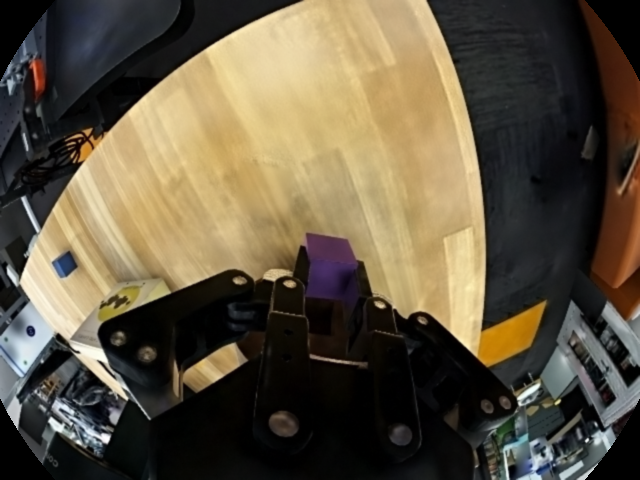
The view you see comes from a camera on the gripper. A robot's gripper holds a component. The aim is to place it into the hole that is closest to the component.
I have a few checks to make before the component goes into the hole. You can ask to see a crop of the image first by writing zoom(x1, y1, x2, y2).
zoom(230, 210, 370, 350)
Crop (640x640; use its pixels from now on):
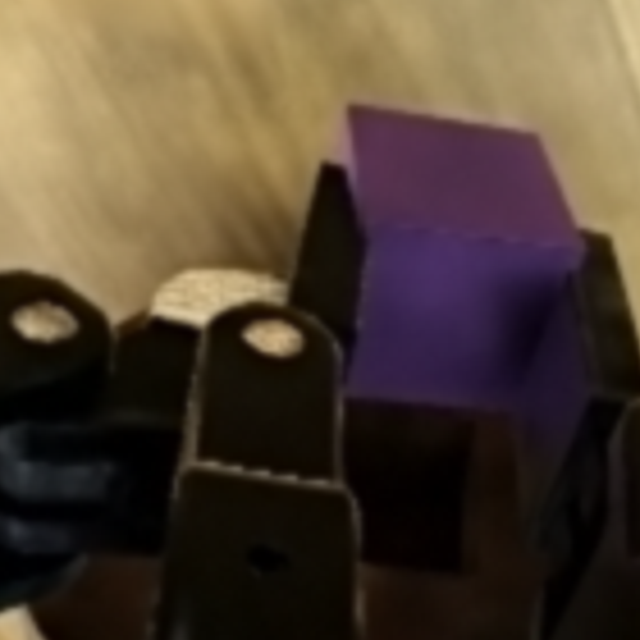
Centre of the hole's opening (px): (372, 481)
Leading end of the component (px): (408, 335)
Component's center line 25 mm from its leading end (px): (460, 175)
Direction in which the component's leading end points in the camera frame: [-0.25, 0.84, 0.48]
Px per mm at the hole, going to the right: 7.9
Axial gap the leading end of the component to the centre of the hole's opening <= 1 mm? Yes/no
No
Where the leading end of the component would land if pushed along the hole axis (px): (395, 415)
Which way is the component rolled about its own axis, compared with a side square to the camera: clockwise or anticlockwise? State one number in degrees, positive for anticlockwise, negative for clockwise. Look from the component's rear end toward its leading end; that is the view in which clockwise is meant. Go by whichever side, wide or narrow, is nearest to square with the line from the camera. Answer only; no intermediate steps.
+19
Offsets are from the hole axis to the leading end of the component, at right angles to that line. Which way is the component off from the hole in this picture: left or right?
right
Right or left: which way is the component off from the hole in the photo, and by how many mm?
Right, 1.6 mm
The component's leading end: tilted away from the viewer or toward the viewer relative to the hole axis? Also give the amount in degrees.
0°
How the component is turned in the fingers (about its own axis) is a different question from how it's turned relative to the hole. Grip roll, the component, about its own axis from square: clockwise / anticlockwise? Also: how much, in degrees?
Anticlockwise, 11°
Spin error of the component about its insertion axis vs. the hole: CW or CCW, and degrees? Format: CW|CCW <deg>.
CCW 10
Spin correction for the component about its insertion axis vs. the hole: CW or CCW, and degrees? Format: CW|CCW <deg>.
CW 10
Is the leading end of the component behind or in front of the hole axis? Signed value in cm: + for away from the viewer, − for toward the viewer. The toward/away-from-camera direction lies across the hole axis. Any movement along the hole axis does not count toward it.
+1.31
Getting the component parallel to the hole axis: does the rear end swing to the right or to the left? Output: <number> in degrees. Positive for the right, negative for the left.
-7
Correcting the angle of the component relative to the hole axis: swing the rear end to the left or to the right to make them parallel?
Left
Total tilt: 7°
